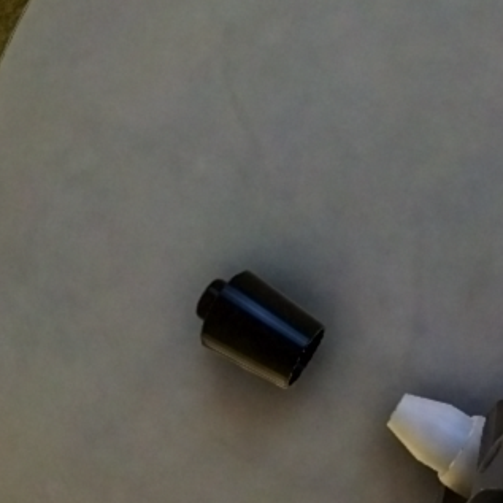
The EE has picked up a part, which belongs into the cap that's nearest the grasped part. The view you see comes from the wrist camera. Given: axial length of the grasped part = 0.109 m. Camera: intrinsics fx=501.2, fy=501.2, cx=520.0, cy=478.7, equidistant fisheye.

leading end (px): (396, 408)
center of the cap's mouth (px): (306, 357)
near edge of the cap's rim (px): (301, 354)
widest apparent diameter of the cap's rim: 67 px
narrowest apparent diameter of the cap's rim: 10 px
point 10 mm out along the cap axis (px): (343, 380)
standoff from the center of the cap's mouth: 23.4 mm
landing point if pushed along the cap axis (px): (308, 354)
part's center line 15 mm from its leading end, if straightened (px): (452, 443)

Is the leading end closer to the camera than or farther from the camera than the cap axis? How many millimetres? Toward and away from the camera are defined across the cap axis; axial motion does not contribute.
Hard to tell from this view: somewhere between 2.0 mm closer and 9.0 mm farther. A closer look or another angle would help.
